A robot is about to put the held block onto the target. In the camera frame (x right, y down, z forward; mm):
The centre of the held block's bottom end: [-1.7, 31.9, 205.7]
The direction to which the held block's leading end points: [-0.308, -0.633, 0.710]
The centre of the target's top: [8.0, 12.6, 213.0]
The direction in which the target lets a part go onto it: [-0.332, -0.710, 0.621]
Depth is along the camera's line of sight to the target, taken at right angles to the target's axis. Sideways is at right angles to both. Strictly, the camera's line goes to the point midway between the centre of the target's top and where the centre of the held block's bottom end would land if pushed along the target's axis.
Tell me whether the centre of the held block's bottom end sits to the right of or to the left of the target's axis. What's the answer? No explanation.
Left
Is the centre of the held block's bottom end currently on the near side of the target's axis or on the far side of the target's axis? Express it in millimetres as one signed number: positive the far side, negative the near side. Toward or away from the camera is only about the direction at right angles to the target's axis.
3.2
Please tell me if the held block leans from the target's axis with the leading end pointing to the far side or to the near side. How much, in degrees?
Far side, 7°
